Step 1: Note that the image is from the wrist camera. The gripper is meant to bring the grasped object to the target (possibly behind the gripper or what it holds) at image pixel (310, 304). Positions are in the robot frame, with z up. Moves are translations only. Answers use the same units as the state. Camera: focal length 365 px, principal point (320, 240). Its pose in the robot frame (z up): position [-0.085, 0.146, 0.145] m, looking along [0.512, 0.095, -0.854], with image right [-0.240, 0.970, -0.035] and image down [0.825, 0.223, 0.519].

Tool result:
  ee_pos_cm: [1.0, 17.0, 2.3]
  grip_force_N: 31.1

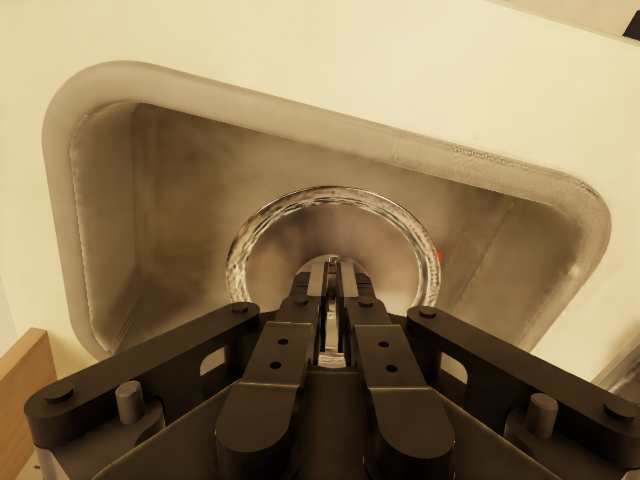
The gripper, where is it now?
[1.0, 17.0, 2.3]
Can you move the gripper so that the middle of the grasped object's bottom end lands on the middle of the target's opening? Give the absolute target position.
[3.0, 16.4, 1.8]
